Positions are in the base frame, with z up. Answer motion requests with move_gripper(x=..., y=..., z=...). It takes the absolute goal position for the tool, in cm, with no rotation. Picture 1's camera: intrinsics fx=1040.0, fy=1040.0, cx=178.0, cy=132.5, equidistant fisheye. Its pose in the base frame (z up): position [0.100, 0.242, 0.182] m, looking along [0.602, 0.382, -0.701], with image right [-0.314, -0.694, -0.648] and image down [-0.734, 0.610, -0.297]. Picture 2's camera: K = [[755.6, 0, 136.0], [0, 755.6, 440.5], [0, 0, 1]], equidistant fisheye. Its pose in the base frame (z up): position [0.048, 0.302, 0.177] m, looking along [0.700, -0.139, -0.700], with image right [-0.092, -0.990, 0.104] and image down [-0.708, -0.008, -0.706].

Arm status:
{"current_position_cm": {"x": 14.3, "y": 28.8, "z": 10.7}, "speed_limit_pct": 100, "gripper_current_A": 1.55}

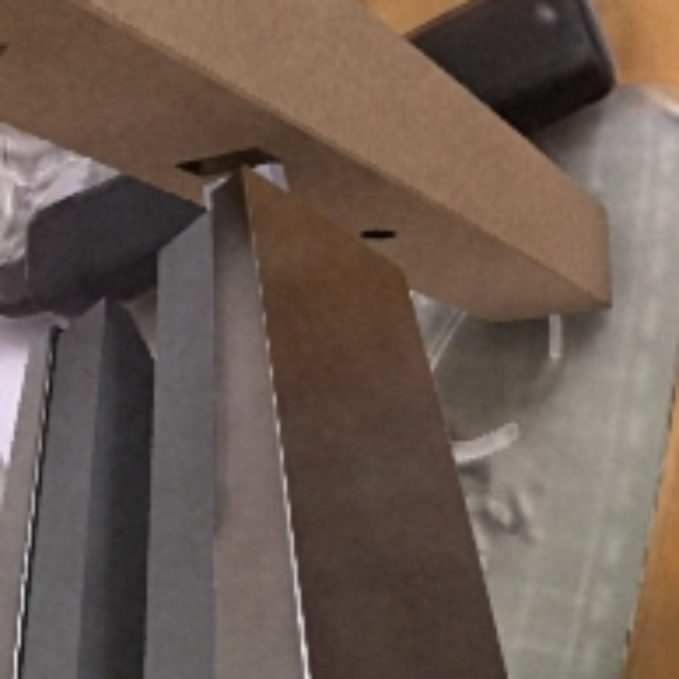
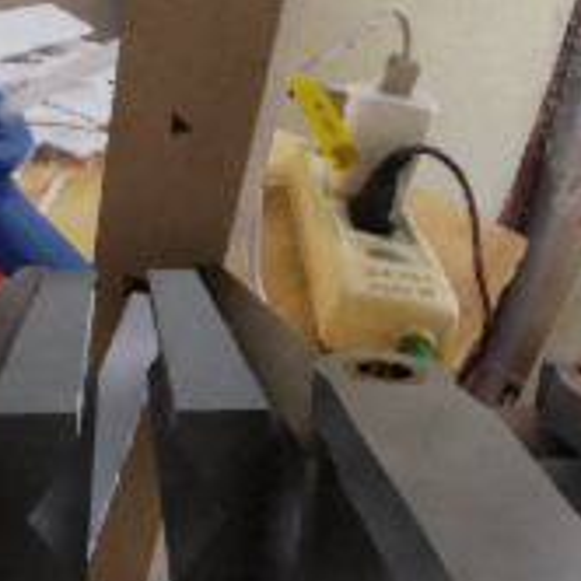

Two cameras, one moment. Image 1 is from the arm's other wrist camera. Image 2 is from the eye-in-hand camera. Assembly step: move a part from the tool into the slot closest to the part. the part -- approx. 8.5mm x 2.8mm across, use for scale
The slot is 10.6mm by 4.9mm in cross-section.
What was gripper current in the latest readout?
1.55 A
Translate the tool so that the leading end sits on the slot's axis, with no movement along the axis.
move_gripper(x=14.4, y=29.0, z=10.7)
